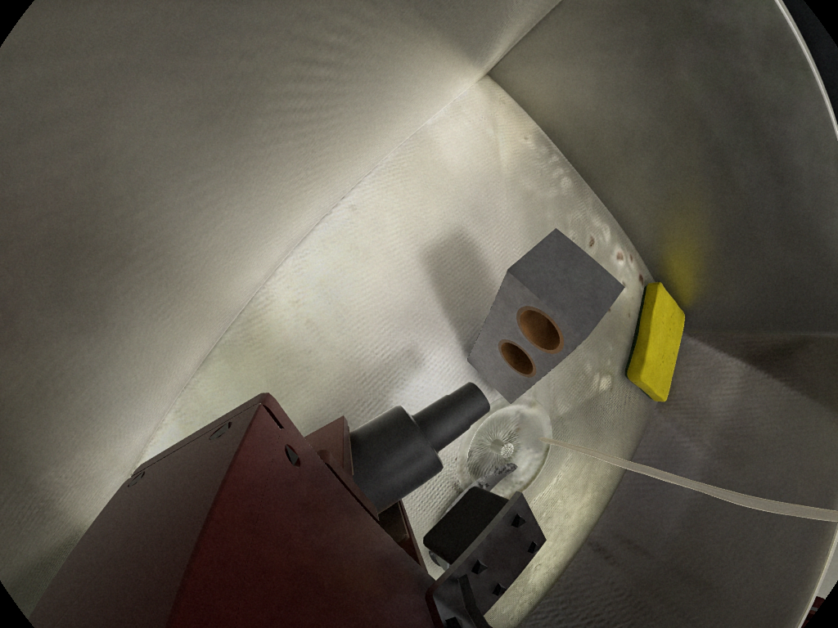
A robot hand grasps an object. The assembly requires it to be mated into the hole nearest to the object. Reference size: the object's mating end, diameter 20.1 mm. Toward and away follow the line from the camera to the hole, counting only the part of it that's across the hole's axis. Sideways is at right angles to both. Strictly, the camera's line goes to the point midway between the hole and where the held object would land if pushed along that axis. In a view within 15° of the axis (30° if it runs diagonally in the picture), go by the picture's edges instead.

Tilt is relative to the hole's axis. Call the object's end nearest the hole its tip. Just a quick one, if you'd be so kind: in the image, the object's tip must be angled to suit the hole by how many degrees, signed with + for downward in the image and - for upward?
-8°
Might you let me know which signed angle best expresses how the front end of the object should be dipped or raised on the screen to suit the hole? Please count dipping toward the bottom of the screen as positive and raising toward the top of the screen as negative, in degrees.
-8°
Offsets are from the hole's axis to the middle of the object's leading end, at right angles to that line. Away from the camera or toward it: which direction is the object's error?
Toward the camera.
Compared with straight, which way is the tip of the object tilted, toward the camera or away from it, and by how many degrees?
Toward the camera, 4°
